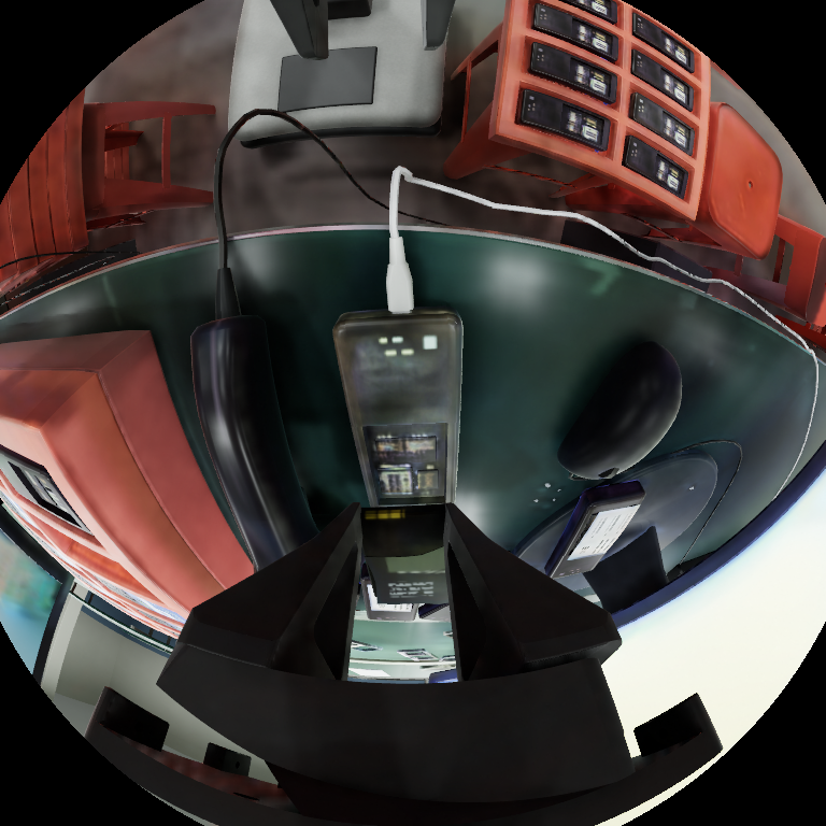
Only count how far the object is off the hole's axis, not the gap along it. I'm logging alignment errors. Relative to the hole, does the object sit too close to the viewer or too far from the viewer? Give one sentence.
It sits too far from the viewer.

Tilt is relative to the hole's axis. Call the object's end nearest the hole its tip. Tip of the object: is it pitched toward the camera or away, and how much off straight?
Away, 14°

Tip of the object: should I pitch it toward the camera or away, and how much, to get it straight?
Toward, 14°

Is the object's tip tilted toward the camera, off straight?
No.
